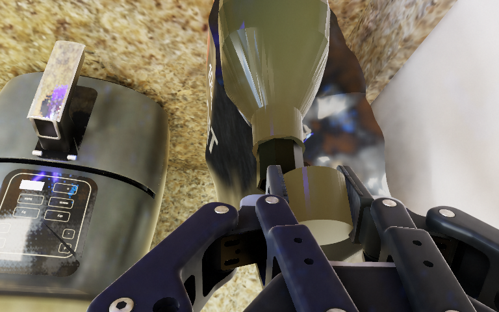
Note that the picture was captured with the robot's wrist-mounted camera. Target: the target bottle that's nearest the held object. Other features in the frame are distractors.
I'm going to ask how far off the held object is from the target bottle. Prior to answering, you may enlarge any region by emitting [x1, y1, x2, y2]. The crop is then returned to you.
[210, 80, 410, 280]
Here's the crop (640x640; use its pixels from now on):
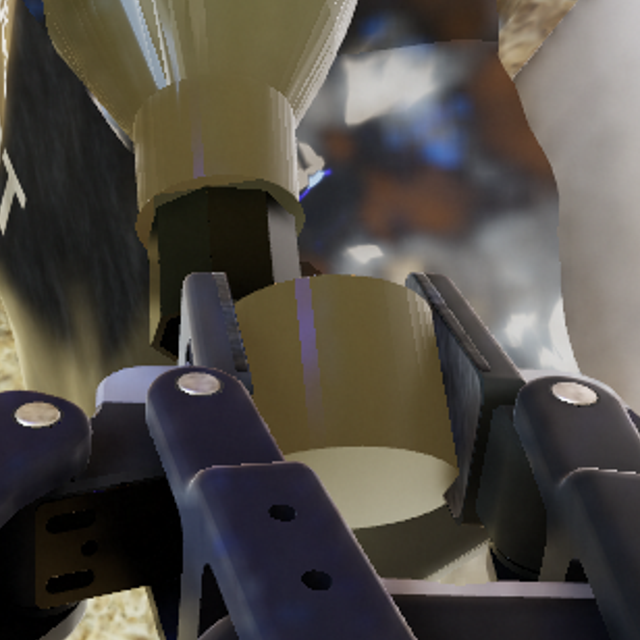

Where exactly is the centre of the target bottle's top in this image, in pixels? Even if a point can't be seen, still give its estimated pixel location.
(227, 337)

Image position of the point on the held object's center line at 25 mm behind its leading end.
(340, 488)

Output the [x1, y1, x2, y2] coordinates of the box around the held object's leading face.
[215, 272, 431, 375]

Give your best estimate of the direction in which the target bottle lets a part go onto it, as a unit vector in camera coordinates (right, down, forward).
[-0.01, -0.84, 0.54]

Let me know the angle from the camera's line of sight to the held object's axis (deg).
62°

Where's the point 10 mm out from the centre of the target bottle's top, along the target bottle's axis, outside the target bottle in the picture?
(231, 391)

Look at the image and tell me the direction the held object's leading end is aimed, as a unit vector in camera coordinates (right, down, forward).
[0.01, -0.83, 0.55]

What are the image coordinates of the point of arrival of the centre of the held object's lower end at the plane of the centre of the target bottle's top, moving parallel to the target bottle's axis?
(316, 279)

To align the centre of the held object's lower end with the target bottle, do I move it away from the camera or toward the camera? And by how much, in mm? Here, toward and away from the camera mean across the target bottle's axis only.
away, 17 mm

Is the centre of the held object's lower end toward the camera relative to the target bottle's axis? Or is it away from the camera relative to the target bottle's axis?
toward
